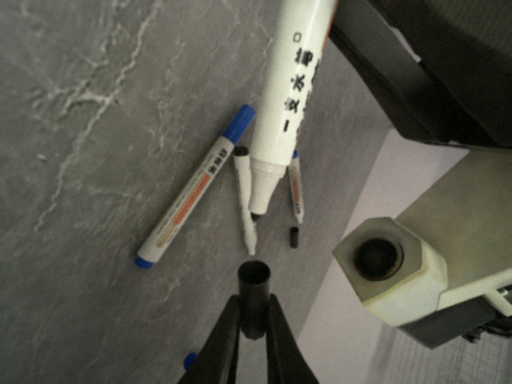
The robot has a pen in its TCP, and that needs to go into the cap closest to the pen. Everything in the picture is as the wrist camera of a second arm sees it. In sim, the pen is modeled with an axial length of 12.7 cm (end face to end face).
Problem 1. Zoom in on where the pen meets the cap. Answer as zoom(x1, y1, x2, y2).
zoom(150, 120, 360, 330)
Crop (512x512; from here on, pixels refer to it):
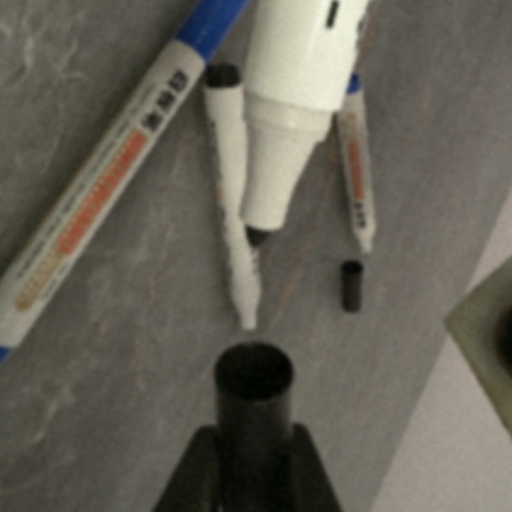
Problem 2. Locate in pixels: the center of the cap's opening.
[253, 369]
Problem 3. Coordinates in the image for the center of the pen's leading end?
[253, 247]
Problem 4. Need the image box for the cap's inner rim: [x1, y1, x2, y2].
[218, 344, 288, 398]
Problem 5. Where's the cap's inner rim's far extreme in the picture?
[253, 344]
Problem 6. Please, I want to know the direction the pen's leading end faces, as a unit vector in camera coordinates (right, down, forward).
[-0.22, 0.91, 0.34]
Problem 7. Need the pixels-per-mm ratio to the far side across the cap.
4.4
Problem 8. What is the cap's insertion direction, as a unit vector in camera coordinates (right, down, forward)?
[0.00, 0.94, 0.35]
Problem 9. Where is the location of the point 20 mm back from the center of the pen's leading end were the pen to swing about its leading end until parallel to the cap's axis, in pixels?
[253, 119]
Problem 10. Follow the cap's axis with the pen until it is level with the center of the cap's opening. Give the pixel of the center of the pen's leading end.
[253, 369]
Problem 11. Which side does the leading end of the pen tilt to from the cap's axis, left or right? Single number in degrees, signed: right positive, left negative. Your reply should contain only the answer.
-13
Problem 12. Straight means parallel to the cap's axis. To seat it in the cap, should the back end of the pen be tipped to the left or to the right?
left
